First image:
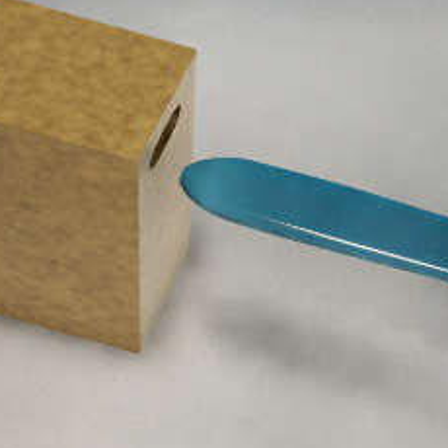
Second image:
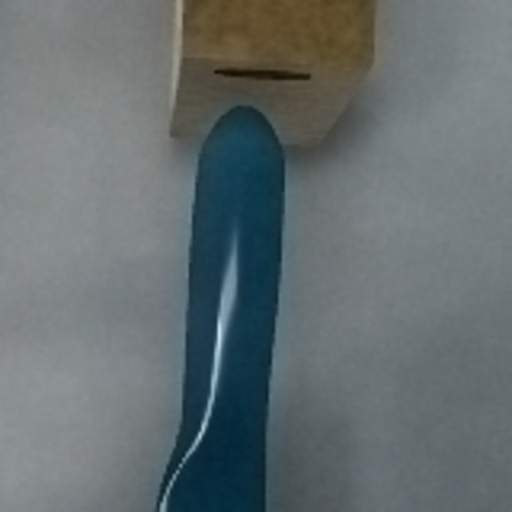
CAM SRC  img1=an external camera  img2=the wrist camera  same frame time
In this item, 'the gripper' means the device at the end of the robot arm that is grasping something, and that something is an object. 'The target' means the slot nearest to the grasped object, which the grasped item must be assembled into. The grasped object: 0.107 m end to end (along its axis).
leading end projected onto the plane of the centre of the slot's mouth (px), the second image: (245, 83)
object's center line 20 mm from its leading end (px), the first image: (307, 208)
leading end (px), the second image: (244, 107)
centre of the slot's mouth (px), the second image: (263, 74)
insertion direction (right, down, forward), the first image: [-0.96, -0.27, 0.01]
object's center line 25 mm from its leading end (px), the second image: (234, 278)
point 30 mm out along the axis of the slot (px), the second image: (253, 285)
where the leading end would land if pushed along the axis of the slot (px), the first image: (161, 168)
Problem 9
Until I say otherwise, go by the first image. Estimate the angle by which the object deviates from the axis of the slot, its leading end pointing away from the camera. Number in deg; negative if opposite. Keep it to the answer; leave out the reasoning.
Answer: 1
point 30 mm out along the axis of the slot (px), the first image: (355, 189)
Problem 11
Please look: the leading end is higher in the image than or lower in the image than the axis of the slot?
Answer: lower
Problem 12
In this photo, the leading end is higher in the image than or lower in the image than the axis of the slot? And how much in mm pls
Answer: 5 mm lower
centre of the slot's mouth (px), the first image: (165, 136)
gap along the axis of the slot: 4 mm
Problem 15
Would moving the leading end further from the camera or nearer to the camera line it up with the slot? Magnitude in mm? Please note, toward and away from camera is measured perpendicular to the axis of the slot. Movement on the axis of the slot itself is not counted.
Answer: 2 mm nearer
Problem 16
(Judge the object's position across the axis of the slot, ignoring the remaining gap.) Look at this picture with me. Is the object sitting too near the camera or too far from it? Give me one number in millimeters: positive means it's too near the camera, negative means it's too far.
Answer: -2 mm
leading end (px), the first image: (183, 174)
